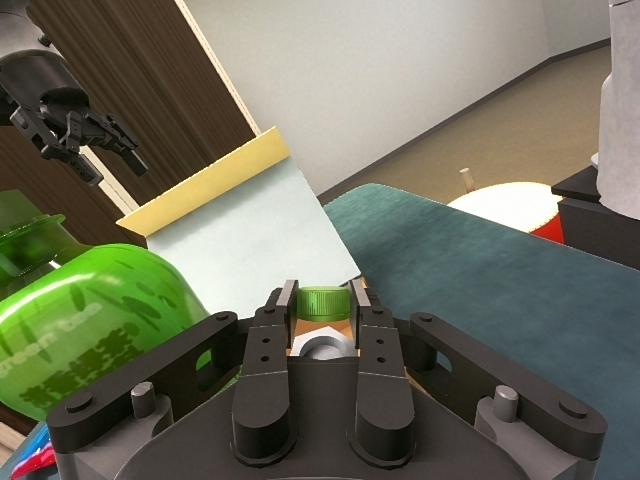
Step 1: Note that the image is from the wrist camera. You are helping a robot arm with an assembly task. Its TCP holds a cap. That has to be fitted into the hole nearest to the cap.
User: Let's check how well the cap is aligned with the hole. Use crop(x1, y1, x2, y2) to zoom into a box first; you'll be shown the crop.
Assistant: crop(250, 280, 400, 430)
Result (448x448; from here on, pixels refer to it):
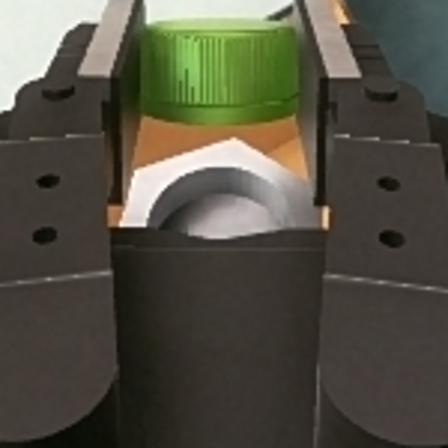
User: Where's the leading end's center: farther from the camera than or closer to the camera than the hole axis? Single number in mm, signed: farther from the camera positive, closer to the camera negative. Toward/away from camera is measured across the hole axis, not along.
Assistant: 1.9
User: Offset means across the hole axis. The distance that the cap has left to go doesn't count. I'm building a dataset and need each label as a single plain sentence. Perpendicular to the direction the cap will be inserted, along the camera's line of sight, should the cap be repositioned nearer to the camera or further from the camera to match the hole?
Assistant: It should be repositioned nearer to the camera.
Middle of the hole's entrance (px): (220, 226)
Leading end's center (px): (219, 108)
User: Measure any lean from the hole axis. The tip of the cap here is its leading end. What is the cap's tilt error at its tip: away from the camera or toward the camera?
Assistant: The tip is off by 35.0° toward the camera.
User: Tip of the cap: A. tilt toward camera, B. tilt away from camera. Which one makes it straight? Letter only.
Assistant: B
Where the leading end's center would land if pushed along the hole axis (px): (221, 218)
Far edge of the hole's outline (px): (219, 166)
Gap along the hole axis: 32.0 mm
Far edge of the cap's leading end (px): (217, 94)
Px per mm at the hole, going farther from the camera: 4.2
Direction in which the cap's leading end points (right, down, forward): [0.00, 1.00, -0.09]
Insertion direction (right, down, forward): [0.02, 0.87, 0.50]
